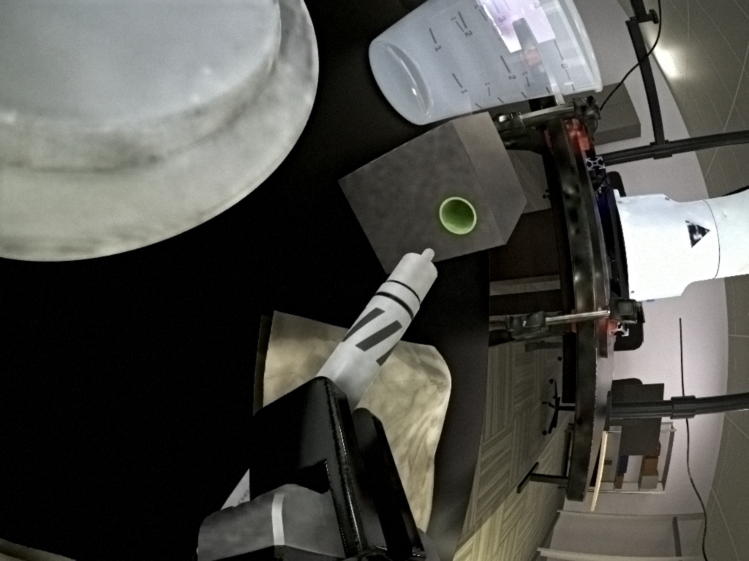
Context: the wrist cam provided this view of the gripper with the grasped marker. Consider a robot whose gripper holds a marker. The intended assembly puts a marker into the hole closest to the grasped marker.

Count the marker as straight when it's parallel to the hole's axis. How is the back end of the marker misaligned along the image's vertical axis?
Tilted down
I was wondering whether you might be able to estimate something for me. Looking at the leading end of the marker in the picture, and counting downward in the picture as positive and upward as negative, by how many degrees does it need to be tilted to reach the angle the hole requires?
+18°
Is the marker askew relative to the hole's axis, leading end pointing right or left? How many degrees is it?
1° right
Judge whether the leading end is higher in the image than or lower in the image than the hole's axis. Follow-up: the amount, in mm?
0.2 mm lower
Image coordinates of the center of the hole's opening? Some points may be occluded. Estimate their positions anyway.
(457, 215)
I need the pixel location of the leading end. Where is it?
(431, 250)
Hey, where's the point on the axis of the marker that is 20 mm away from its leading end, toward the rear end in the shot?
(397, 300)
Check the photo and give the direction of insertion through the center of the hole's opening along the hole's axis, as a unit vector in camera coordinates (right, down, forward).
[0.53, -0.49, 0.69]
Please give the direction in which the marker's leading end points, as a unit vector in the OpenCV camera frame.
[0.53, -0.71, 0.46]
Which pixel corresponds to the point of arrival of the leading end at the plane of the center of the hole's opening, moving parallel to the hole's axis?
(461, 217)
